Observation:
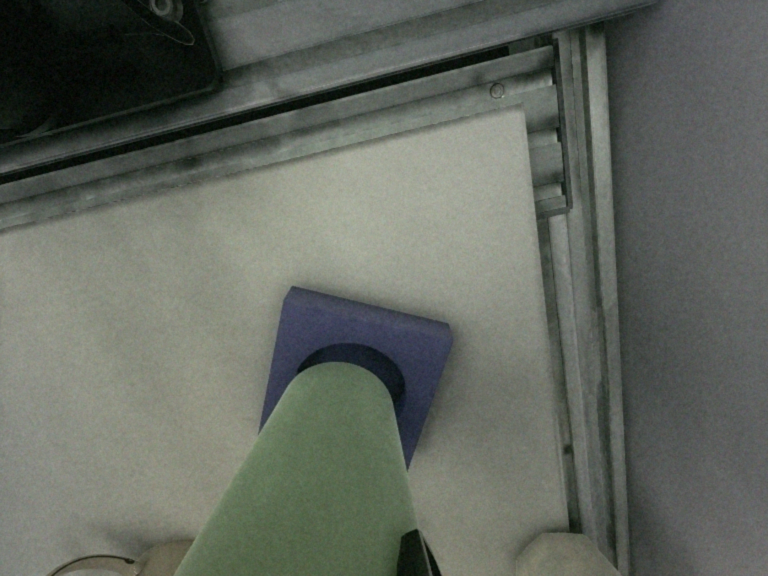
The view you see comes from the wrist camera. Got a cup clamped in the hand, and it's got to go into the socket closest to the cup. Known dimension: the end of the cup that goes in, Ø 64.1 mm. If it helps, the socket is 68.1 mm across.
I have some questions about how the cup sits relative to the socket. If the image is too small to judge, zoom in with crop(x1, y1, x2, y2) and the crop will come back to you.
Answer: crop(130, 216, 490, 576)
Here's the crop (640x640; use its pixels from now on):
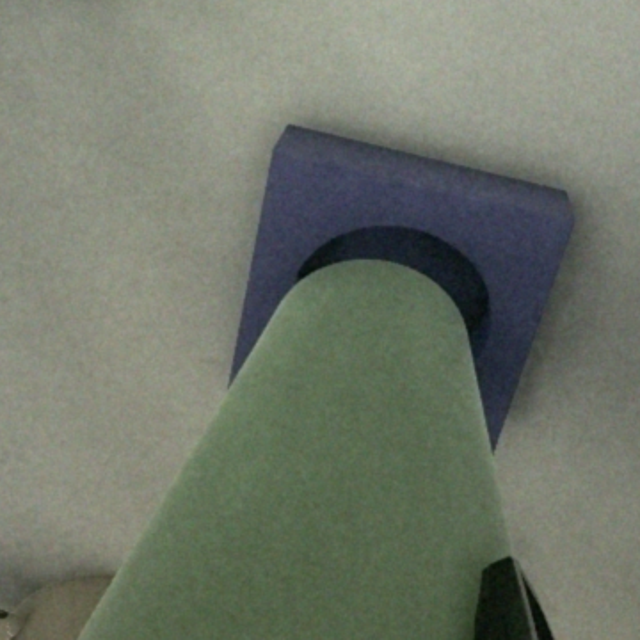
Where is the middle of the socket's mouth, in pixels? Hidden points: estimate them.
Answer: (389, 316)
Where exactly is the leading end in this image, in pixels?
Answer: (370, 341)
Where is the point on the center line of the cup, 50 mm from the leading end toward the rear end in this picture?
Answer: (348, 464)
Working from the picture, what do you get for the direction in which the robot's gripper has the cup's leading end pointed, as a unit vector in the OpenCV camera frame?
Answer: [0.01, -0.35, 0.94]
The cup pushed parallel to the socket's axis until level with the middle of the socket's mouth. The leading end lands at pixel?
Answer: (376, 309)
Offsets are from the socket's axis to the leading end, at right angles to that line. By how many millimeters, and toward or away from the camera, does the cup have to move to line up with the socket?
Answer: 2 mm away from the camera.
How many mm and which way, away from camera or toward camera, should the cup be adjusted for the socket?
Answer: 2 mm away from the camera.
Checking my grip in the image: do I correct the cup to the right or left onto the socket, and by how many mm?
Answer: Right, 5 mm
